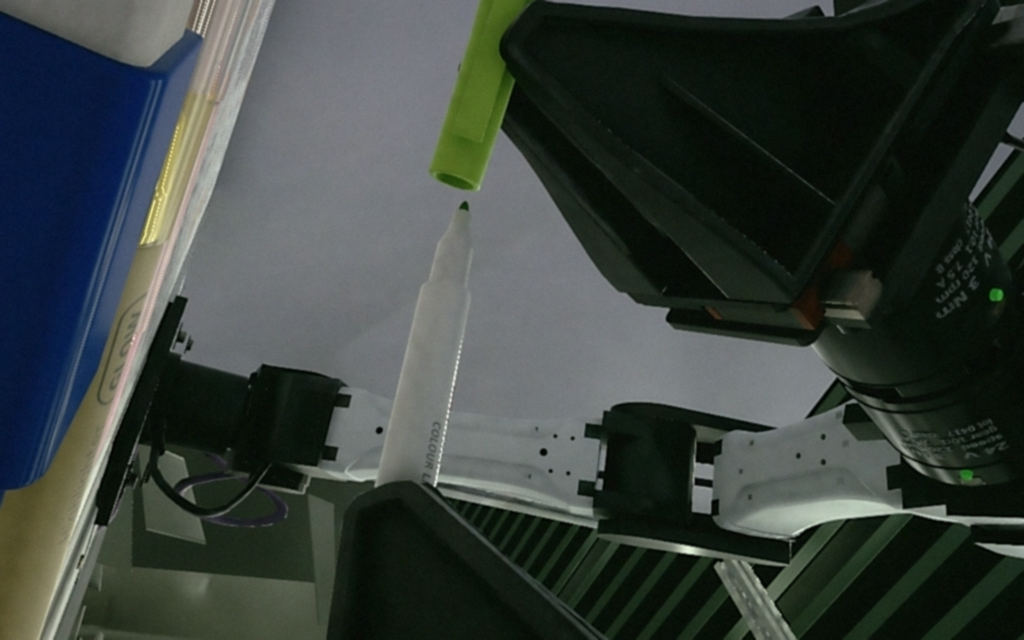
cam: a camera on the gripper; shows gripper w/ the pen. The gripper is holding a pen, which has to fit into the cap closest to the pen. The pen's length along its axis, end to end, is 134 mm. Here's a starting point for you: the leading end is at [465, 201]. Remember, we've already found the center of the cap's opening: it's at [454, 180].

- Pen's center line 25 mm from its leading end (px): [445, 299]
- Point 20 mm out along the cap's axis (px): [424, 272]
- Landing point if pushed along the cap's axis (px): [468, 193]

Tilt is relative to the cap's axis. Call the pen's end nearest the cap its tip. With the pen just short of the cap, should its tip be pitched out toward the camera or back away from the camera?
Out toward the camera

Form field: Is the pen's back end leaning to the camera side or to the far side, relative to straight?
The back end leans 26° to the camera side.

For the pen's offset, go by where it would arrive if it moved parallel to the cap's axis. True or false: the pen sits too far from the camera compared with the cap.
True

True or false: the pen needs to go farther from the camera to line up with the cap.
False

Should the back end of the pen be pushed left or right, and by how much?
Left, 4°

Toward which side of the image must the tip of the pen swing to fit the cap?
Right
